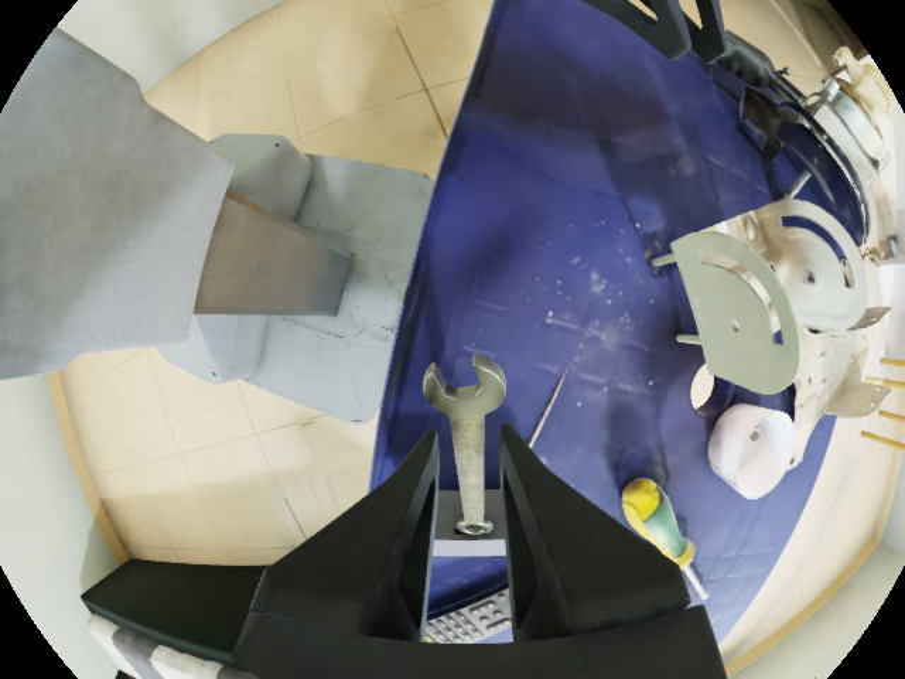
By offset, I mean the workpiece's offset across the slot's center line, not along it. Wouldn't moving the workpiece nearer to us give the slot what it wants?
No
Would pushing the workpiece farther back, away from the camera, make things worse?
No
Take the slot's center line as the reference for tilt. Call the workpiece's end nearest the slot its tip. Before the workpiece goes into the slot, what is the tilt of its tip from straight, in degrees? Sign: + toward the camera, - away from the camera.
-10°
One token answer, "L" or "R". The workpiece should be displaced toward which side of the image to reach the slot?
L
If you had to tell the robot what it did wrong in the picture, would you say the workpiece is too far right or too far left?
I'd say it's too far right.
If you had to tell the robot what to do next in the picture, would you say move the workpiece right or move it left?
I'd say move it left.
